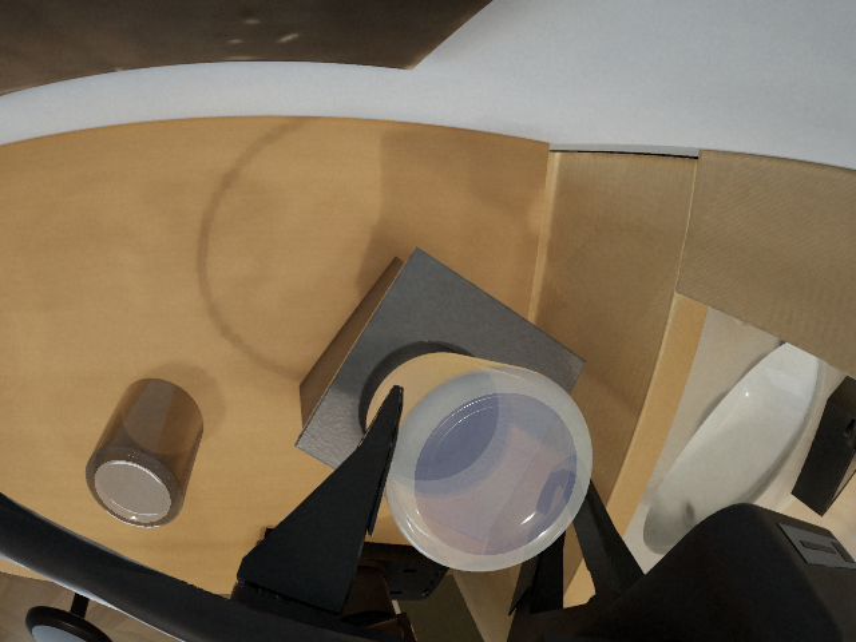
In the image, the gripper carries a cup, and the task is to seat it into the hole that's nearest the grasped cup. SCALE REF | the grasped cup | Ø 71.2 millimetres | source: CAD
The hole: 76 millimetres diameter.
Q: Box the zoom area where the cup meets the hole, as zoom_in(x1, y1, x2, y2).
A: zoom_in(300, 230, 590, 520)
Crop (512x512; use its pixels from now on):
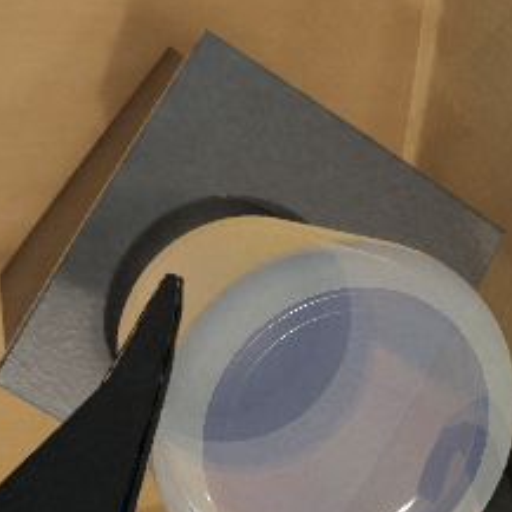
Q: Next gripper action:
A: Move the cup 3.5 mm toward the top of the picture. Then guide it straight in.
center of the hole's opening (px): [231, 321]
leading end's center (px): [251, 349]
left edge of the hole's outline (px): [103, 324]
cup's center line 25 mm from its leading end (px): [274, 369]
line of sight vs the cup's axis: 17 deg
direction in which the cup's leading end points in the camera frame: [-0.18, 0.06, 0.98]
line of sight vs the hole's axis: 15 deg
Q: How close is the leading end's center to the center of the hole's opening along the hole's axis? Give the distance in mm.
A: Unclear from nearly end-on: probably 8 to 32 mm. A look from the side would settle it.
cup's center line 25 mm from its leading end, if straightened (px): [275, 368]
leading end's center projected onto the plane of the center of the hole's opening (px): [231, 332]
